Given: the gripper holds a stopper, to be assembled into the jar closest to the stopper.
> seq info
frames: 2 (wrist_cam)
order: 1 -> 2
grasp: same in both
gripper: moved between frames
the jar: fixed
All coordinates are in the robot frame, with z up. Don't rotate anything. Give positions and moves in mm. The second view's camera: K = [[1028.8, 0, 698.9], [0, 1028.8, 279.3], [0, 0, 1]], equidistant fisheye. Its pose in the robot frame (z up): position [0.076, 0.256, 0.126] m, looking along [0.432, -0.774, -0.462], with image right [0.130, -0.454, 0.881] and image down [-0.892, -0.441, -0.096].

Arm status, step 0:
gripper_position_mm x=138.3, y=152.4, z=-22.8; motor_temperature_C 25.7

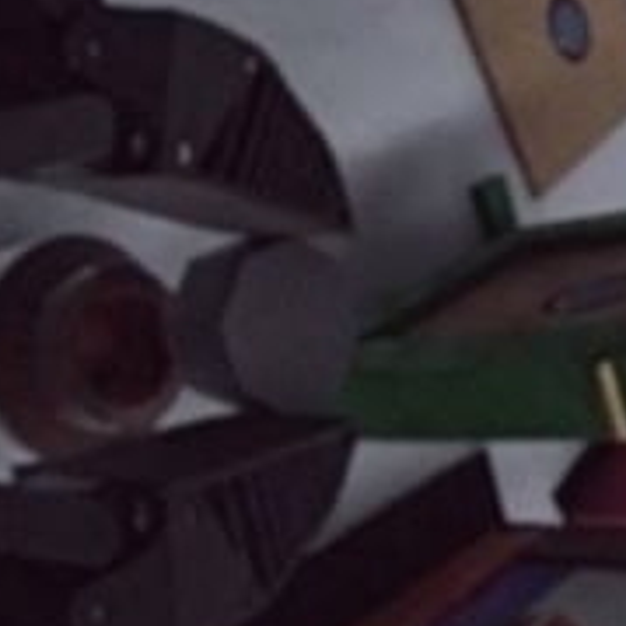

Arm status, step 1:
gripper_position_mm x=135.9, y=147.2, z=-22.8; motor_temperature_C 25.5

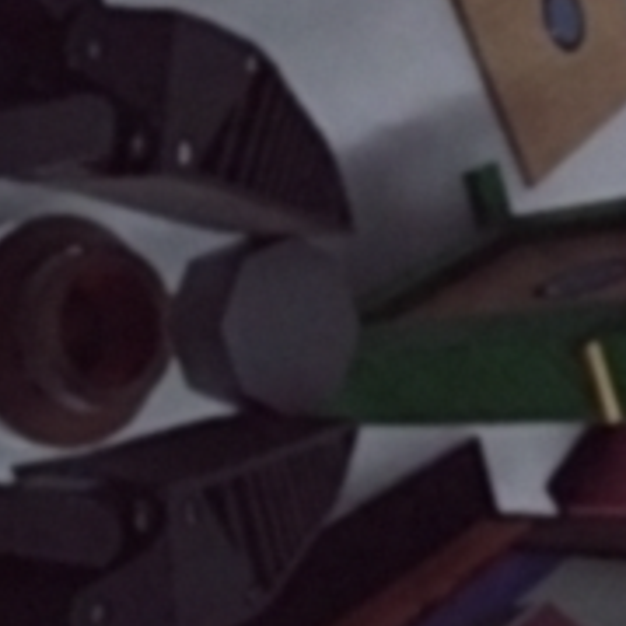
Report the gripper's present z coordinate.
-22.8 mm

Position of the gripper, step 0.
x=138.3, y=152.4, z=-22.8

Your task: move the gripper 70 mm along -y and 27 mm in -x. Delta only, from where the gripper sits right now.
x=-27.0, y=-70.0, z=0.0
